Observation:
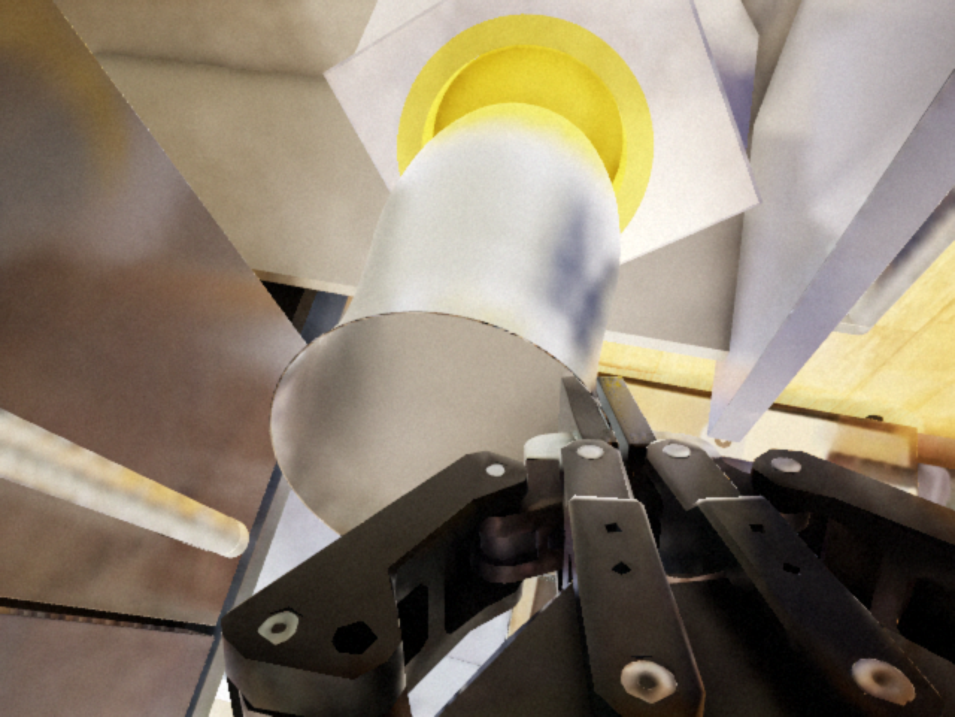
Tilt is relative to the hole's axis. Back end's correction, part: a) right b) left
a
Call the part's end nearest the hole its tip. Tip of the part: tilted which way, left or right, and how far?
2° to the right
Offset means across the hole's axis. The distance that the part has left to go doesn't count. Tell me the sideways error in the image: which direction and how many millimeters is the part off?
Left, 3.0 mm
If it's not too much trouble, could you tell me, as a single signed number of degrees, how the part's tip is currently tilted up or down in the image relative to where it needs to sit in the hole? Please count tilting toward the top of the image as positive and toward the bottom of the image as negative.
+7°
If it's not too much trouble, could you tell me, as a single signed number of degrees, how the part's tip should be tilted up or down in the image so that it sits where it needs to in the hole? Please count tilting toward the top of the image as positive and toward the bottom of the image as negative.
-7°
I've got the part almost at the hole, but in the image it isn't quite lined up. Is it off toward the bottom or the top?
bottom
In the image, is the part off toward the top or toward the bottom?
Bottom
